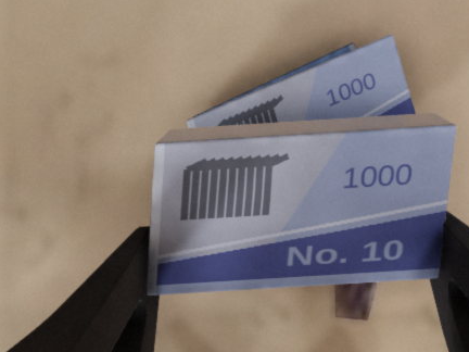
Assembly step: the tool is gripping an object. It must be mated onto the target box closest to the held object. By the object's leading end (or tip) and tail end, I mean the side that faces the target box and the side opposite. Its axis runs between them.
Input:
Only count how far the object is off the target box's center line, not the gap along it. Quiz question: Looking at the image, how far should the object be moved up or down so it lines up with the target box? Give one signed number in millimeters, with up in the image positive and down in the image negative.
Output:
+10.9 mm
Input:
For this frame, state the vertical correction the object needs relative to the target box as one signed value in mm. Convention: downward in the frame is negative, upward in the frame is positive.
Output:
+10.9 mm
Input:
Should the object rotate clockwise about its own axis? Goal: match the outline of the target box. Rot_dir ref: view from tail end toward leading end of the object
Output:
no
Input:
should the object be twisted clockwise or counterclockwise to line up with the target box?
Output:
counterclockwise
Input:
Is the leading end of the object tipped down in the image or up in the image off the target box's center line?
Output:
up
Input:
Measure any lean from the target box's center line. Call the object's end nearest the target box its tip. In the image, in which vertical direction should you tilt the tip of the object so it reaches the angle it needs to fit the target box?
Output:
Down
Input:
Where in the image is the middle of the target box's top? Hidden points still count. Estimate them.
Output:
[303, 135]
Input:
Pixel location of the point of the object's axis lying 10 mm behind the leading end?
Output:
[297, 207]
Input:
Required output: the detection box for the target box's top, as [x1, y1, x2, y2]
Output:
[185, 34, 423, 234]
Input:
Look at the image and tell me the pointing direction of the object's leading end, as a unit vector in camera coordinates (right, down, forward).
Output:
[-0.01, -0.14, 0.99]
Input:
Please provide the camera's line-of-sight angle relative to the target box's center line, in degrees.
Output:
5
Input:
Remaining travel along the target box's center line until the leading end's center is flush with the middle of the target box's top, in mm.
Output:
Hard to tell from nearly end-on: about 16 to 29 mm. A look from the side would settle it.
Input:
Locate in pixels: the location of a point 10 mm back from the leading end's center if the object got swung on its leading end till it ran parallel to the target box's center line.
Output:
[295, 199]
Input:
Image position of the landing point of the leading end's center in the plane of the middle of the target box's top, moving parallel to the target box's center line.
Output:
[293, 176]
